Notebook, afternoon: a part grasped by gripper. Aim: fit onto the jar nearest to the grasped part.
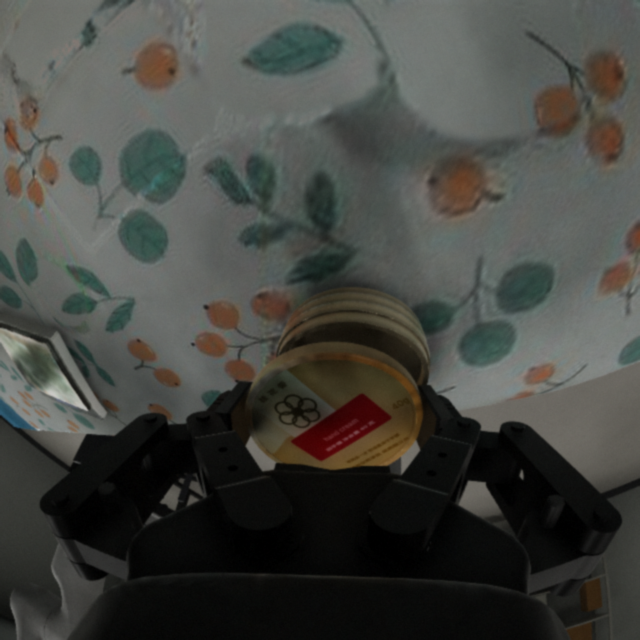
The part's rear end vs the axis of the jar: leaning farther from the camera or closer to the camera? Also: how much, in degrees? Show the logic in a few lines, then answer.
Leading end at [334, 415]
10 mm back along its center line: [333, 432]
If it were straight, that would be at [331, 435]
The difference has a component of 2.8 px closer to the camera
At about 1.17 px/mm, that's 2.8 / 1.17 = 2.4 mm
Its rear end leans asin(2.4 / 10) = 14° that way, so its leading end points farther from the camera
=> closer, 14°

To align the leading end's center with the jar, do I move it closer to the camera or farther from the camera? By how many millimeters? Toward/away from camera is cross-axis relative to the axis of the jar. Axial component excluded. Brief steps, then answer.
Leading end at [334, 415], jar at [351, 380]
Gap along the axis ≈ 19.8 mm
Pushed straight on, it lands at [338, 380]
Its miss has a component of 1.2 px farther from the camera
Scale that way ≈ 1.34 px/mm
Offset = 1.2 / 1.34 = 0.9 mm
=> closer, 0.9 mm

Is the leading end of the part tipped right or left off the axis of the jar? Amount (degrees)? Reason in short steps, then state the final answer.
Leading end at [334, 415]
10 mm back along its center line: [333, 432]
If it were straight, that would be at [331, 435]
The difference has a component of 1.7 px right
At about 2.46 px/mm, that's 1.7 / 2.46 = 0.7 mm
Its rear end leans asin(0.7 / 10) = 4° that way, so its leading end points left
=> left, 4°
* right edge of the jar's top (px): [427, 385]
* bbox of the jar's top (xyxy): [275, 322, 428, 420]
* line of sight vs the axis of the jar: 51°
